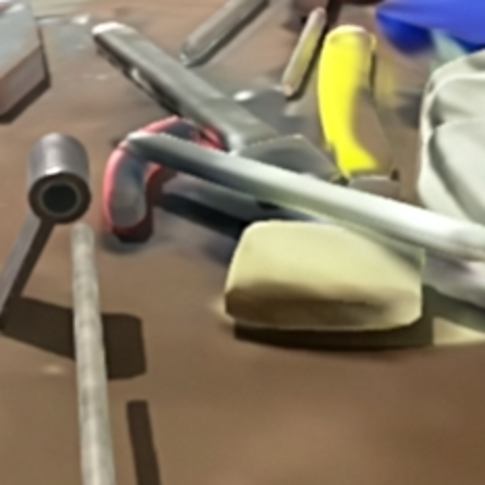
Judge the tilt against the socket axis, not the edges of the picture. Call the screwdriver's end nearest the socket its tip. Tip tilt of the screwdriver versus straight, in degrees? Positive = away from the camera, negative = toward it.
+7.2°
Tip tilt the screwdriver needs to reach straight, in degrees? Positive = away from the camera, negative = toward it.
-7.2°
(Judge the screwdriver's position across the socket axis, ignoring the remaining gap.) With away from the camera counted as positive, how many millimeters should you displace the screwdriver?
-2 mm
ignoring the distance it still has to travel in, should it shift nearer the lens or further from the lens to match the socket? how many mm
nearer the lens, 2 mm
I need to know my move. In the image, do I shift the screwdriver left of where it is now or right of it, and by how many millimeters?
Left of it, 5 mm
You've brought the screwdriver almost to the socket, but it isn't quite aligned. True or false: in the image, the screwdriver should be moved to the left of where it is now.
True
